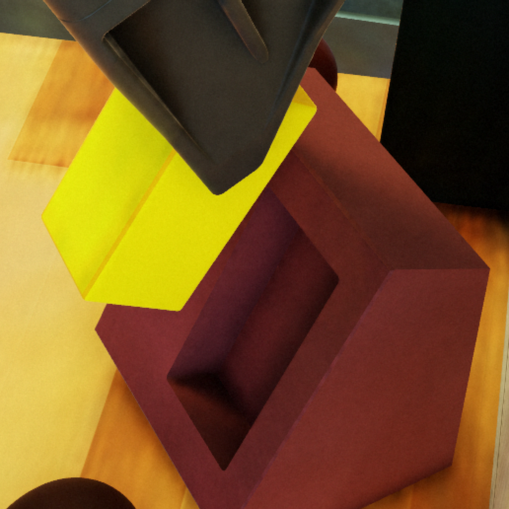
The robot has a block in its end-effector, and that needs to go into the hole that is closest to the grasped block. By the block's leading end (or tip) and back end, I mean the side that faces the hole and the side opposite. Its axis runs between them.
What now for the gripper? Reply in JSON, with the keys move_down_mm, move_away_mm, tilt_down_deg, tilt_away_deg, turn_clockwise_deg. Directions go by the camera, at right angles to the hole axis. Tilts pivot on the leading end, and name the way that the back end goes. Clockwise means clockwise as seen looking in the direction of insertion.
{"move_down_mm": 36.7, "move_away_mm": 8.5, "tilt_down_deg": 7, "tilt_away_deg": 3, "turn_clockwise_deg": -1}
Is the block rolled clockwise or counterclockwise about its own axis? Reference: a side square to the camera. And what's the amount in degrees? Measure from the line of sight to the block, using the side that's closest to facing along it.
Clockwise, 32°
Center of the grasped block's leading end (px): (220, 175)
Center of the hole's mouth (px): (245, 333)
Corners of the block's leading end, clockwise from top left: (260, 30), (321, 109), (181, 313), (134, 231)
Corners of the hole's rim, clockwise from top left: (268, 185), (340, 279), (223, 473), (165, 378)
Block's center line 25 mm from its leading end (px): (131, 157)
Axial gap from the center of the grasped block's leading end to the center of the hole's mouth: 0.0140 m
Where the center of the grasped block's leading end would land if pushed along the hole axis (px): (267, 177)
